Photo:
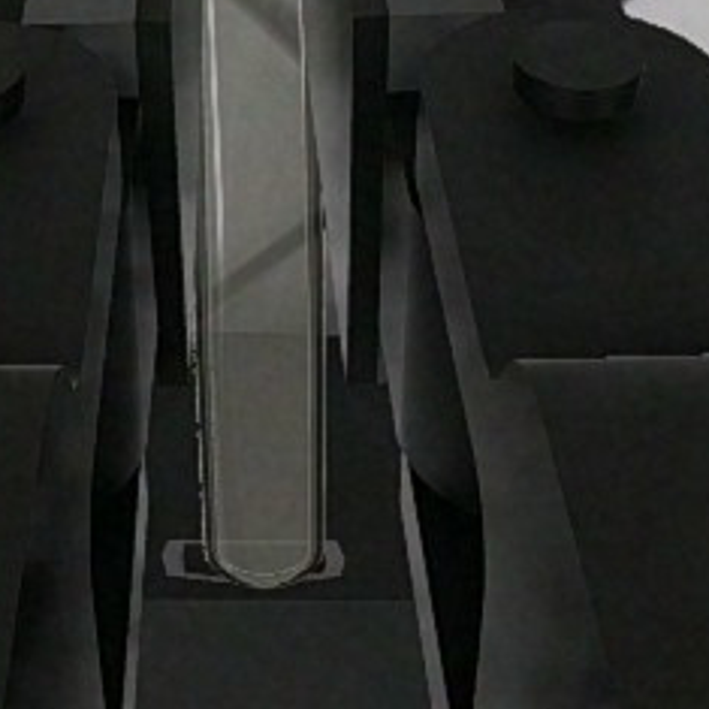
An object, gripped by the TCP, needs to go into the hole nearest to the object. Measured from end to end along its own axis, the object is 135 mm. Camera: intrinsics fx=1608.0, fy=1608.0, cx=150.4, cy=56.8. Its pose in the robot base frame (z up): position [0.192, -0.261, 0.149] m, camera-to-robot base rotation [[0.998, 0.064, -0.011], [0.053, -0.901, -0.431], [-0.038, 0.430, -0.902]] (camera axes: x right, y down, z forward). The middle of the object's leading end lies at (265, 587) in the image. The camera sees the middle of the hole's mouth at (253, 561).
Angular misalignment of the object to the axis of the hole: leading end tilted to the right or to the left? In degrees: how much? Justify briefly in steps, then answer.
Leading end at (265, 587)
50 mm back along its center line: (251, 111)
If it were straight, that would be at (265, 84)
The difference has a component of 14.4 px to the left
At about 13.44 px/mm, that's 14.4 / 13.44 = 1.1 mm
Its tail end leans asin(1.1 / 50) = 1° that way, so its leading end points to the right
Final answer: 1° right

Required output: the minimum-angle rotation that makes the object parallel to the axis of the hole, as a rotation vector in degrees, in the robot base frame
[-5, 0, -1]

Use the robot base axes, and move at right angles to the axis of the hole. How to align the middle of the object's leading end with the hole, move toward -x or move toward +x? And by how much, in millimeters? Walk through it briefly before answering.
Move to the right ≈ -1.1 mm, along [1.00, 0.08, 0.02]
Move further from the camera ≈ 3.8 mm, along [0.02, 0.00, -1.00]
x: -1.1 × 1.0 + 3.8 × 0.02 = -1.0 mm
Final answer: 1.0 mm -x

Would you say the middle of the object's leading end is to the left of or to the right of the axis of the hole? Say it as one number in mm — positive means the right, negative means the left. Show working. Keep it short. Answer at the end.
Leading end at (265, 587), hole at (253, 561)
Gap along the axis ≈ 0.5 mm
Pushed straight in, it lands at (265, 591)
Its miss has a component of 12.4 px to the right
Scale that way ≈ 11.1 px/mm
Offset = 12.4 / 11.1 = 1.1 mm
Final answer: 1.1

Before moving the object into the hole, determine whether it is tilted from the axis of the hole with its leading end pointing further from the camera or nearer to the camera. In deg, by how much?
5° further

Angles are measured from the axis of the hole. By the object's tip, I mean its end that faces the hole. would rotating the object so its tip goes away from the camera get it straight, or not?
no

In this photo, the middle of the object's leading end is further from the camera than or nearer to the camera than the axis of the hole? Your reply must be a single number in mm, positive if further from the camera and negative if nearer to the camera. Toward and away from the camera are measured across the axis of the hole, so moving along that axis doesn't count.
-3.8

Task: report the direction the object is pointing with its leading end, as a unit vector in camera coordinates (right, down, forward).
[0.06, 0.86, 0.50]

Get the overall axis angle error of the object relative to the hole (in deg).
5
